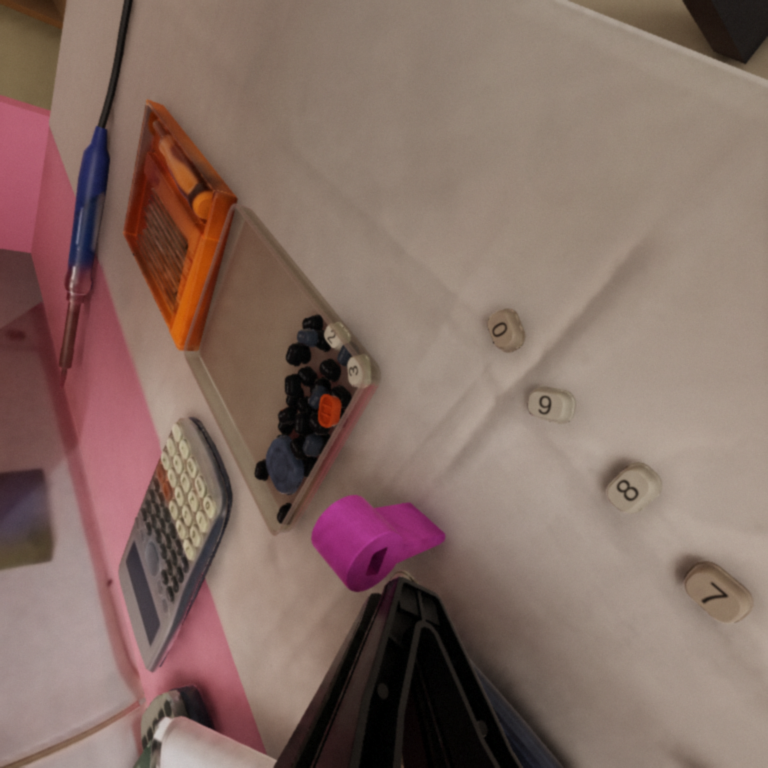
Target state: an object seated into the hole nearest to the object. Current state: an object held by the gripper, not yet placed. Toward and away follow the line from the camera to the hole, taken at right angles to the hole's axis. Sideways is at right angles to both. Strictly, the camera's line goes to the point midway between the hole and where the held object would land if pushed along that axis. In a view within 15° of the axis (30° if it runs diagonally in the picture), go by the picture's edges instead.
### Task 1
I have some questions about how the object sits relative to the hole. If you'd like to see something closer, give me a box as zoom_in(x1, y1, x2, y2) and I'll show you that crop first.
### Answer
zoom_in(330, 510, 430, 610)
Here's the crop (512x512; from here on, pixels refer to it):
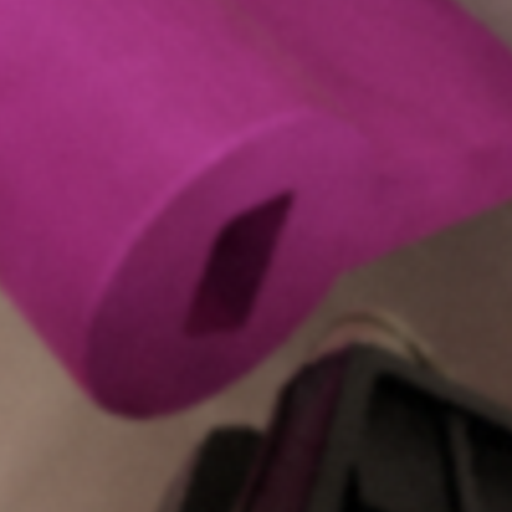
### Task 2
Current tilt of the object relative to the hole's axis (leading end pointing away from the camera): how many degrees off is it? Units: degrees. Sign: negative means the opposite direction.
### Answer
-21
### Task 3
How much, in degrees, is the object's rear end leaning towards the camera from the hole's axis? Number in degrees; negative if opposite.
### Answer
-21
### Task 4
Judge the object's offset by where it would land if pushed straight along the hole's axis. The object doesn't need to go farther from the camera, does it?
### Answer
No, it doesn't.
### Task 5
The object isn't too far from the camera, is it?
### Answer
Yes, it is.
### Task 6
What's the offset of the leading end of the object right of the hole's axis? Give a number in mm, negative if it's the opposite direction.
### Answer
0.0
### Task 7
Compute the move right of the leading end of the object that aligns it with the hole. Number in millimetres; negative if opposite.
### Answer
0.0
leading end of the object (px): (307, 347)
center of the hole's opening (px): (235, 269)
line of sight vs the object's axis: 84°
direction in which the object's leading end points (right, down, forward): [-0.68, -0.64, 0.36]
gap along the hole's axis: 4.8 mm
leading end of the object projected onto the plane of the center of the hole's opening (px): (249, 283)
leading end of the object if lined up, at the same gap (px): (293, 333)
